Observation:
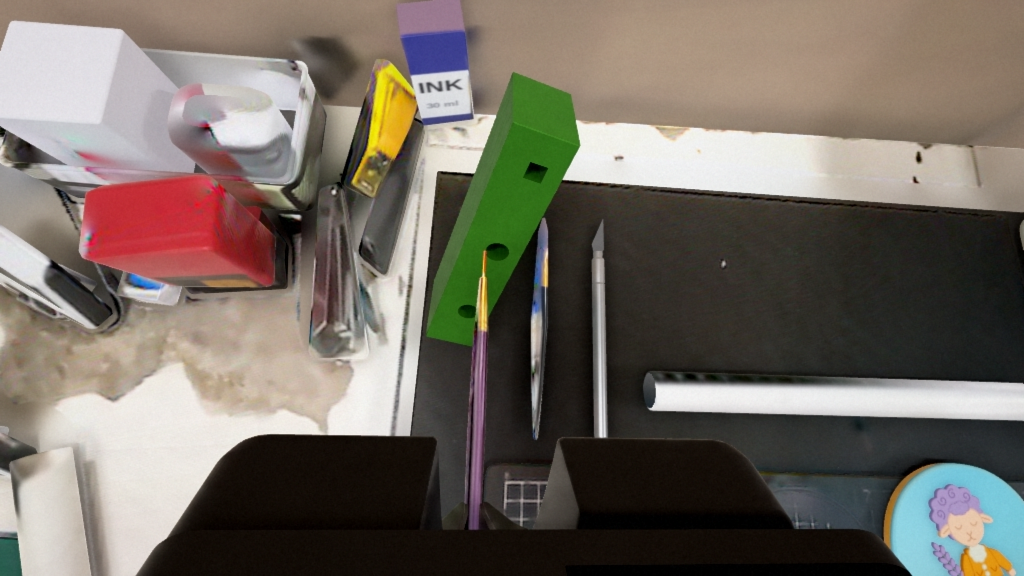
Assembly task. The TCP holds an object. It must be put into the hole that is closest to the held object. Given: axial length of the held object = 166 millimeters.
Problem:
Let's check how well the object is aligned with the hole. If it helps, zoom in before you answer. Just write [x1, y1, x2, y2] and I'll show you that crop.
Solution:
[410, 150, 570, 310]
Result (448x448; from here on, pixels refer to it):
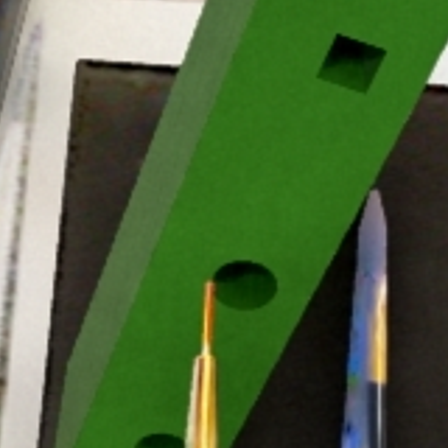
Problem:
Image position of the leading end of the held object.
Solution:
(210, 283)
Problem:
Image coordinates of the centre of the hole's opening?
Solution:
(244, 285)
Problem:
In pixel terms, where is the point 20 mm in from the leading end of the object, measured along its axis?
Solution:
(204, 401)
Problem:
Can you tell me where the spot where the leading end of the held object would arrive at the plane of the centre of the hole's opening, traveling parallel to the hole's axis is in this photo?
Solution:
(212, 234)
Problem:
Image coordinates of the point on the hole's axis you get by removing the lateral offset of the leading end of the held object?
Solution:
(242, 335)
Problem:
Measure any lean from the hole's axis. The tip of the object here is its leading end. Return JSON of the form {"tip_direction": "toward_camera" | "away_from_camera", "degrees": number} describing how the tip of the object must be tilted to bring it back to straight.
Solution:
{"tip_direction": "away_from_camera", "degrees": 14}
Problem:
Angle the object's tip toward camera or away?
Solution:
away
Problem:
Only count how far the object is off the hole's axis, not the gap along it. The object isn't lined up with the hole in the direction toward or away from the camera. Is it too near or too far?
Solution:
Too near
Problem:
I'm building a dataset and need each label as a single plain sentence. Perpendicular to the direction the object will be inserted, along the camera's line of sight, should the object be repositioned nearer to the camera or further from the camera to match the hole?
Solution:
It should be repositioned further from the camera.
